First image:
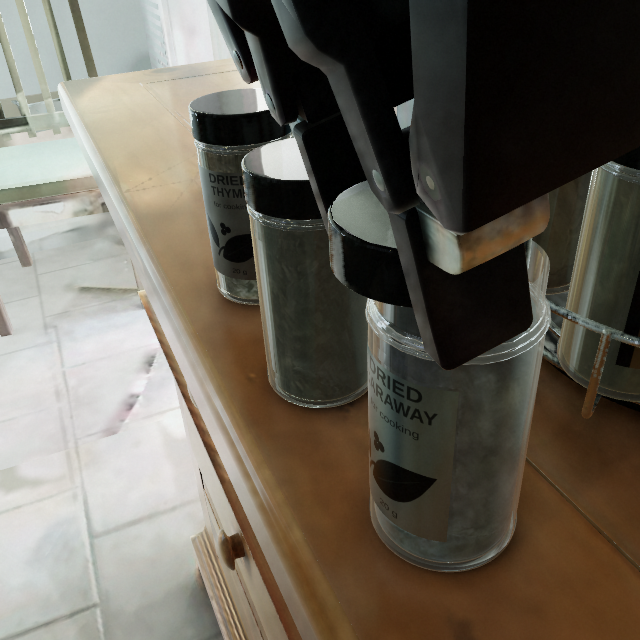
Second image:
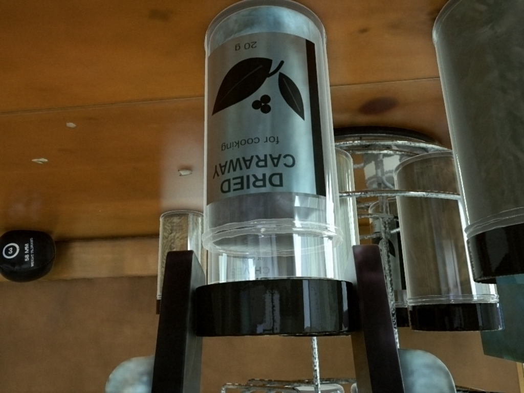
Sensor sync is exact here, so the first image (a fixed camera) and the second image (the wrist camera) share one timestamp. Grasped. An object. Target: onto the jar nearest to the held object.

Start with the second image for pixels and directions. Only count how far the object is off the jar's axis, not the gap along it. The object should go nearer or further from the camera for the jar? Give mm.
Further, 8.5 mm.
